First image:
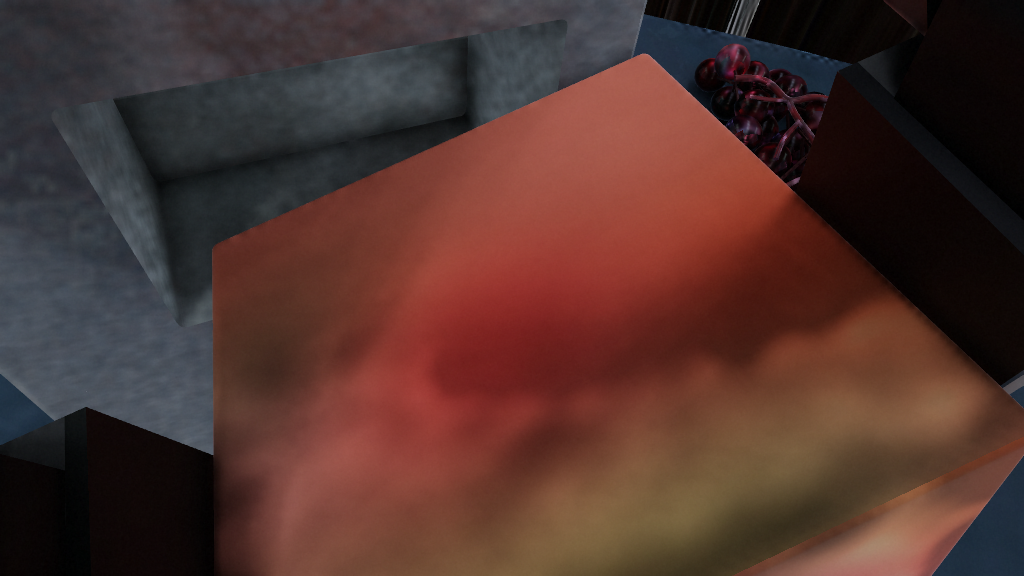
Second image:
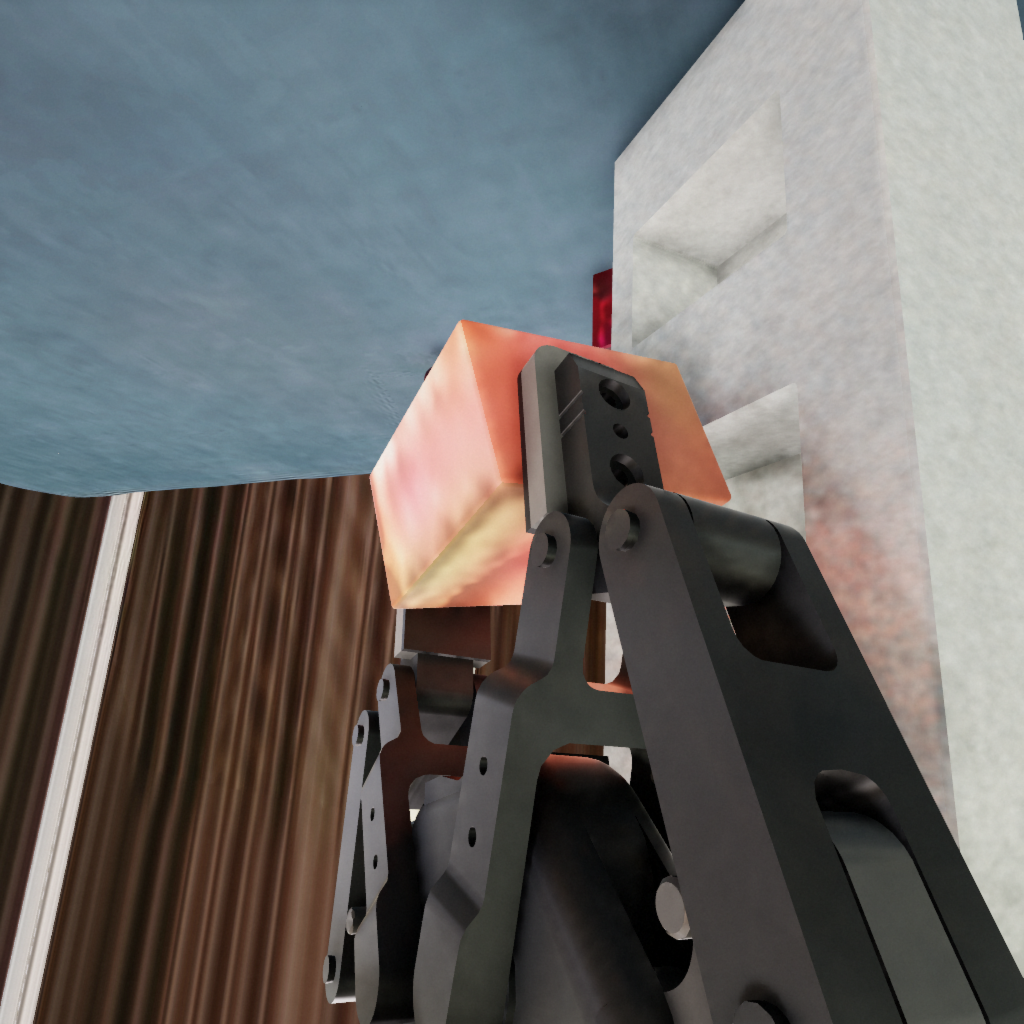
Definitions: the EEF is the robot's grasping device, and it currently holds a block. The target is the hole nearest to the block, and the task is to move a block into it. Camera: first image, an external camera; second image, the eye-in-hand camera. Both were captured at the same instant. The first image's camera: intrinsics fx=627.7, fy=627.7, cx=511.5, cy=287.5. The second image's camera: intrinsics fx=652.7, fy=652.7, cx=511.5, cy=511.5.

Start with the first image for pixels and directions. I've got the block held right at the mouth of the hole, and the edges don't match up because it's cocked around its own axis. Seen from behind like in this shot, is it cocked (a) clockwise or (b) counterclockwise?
b

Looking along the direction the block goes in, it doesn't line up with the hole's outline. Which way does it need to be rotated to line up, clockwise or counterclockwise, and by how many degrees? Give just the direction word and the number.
clockwise 17

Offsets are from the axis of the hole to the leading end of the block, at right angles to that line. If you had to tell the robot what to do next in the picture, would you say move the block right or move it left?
I'd say move it left.

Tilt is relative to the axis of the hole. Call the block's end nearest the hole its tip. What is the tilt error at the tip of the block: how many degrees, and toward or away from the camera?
11° away from the camera

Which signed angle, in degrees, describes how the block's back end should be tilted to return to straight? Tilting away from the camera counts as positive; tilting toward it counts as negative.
+11°

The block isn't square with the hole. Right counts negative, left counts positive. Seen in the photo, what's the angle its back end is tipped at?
4°

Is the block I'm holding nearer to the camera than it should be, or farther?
It's farther than it should be.
